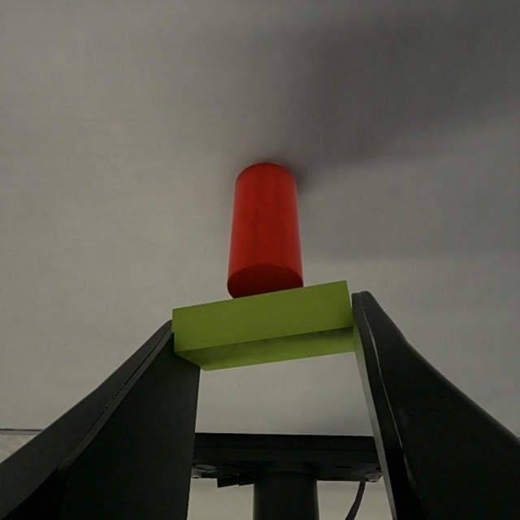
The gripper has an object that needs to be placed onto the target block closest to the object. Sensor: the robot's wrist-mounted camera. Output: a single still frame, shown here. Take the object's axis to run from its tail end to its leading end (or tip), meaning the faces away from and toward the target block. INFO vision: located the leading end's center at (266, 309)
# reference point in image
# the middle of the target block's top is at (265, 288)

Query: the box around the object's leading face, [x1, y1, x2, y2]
[171, 279, 351, 333]
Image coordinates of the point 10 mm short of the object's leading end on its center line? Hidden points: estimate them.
(268, 341)
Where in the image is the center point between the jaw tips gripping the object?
(260, 308)
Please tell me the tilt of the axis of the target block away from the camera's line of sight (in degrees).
53°
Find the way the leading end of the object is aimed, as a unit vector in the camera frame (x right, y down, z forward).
[-0.07, -0.88, 0.47]
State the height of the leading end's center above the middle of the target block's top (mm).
8.3 mm
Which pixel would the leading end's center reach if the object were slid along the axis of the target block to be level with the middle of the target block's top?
(266, 288)
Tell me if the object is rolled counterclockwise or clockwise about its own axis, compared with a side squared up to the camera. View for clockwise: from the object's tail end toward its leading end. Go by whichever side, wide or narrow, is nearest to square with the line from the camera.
Counterclockwise
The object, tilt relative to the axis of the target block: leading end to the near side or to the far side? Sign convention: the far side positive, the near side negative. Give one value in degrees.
-13
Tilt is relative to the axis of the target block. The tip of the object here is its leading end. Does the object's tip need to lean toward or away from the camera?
It needs to lean away from the camera.
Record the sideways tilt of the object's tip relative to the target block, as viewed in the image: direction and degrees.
Left, 4°
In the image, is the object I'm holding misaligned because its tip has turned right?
No
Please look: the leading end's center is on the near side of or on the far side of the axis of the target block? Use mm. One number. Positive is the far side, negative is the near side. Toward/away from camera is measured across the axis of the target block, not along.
-0.2
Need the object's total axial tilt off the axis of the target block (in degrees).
14°
